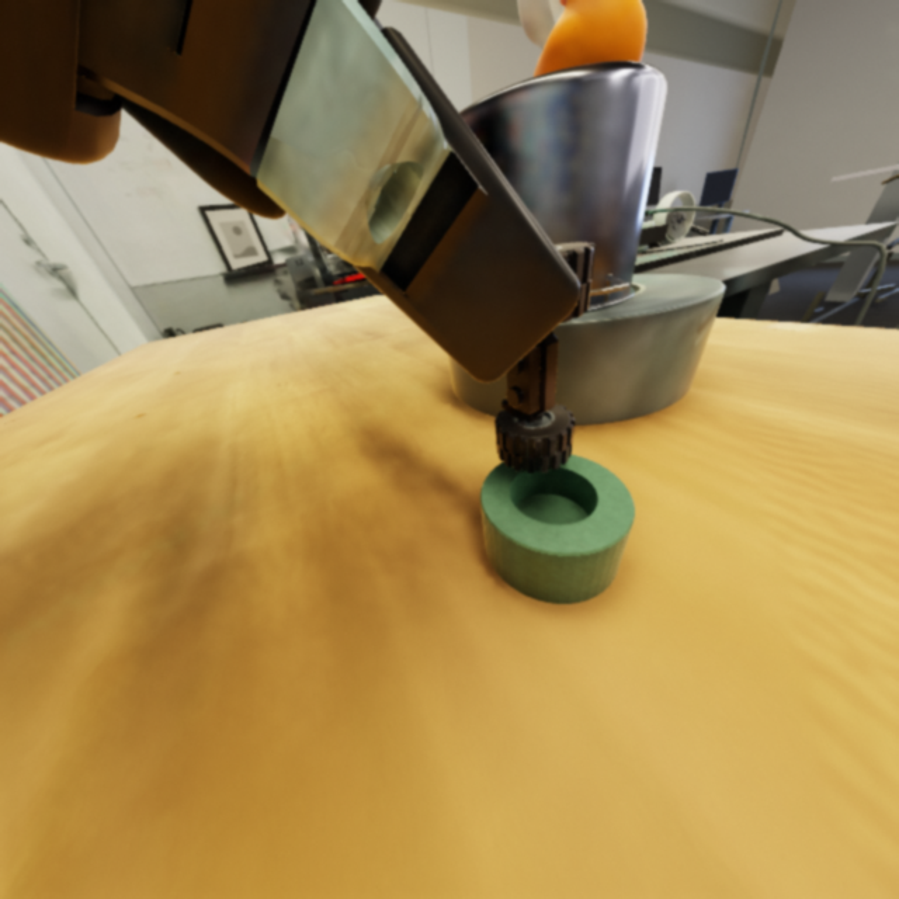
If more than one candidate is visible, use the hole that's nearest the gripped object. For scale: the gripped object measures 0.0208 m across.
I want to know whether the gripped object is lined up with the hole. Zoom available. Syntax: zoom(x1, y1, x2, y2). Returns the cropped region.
zoom(430, 340, 740, 650)
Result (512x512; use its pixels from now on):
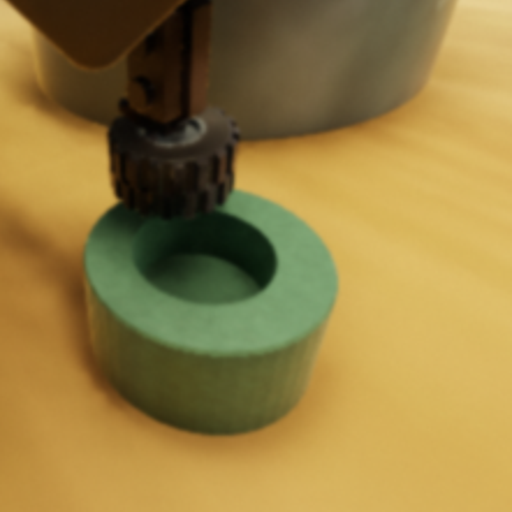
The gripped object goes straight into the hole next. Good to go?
No. Tilt the gripped object's top 3° away from the camera, pivoting on its leading end. Shift the gripped object 5.5 mm right and 12.1 mm toward the camera. Then slide it straight in.
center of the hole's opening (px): x=201, y=251
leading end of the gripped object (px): x=170, y=183
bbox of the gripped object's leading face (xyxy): [111, 149, 233, 223]
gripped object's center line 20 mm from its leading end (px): x=171, y=80
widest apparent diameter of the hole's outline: 147 px
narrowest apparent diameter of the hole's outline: 94 px
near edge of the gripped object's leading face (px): x=166, y=222
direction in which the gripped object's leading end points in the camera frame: [0.16, 0.79, 0.60]
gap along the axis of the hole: 4.4 mm
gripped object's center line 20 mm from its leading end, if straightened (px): x=173, y=76
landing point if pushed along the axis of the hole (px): x=169, y=202
